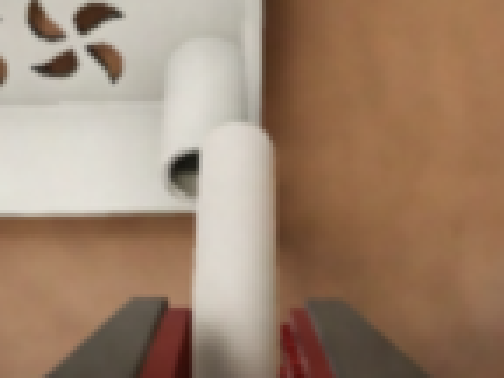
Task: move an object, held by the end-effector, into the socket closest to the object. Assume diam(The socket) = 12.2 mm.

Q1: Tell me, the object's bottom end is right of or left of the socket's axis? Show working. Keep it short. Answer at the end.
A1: Leading end at (237, 153), socket at (205, 177)
Gap along the axis ≈ 3.7 mm
Pushed straight in, it lands at (237, 135)
Its miss has a component of 31.1 px right
Scale that way ≈ 5.85 px/mm
Offset = 31.1 / 5.85 = 5.3 mm
Final answer: Right
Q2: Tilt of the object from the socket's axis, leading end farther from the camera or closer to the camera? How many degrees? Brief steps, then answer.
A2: If it were straight, the object would be seen about 48° from end-on
It's seen about 39° from end-on
Its tail end leans 48 - 39 = 9° closer to the camera, so its leading end points farther from the camera
Final answer: 9 deg farther
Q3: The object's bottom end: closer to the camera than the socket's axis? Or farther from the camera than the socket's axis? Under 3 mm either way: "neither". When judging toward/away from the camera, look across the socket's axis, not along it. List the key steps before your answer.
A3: Leading end at (237, 153), socket at (205, 177)
Gap along the axis ≈ 3.7 mm
Pushed straight in, it lands at (237, 135)
Its miss has a component of 41.6 px closer to the camera
Scale that way ≈ 4.18 px/mm
Offset = 41.6 / 4.18 = 10.0 mm
Final answer: Closer
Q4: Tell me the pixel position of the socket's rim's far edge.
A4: (205, 200)
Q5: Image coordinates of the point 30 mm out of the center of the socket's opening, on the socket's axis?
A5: (201, 323)
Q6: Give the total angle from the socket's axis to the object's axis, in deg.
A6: 9
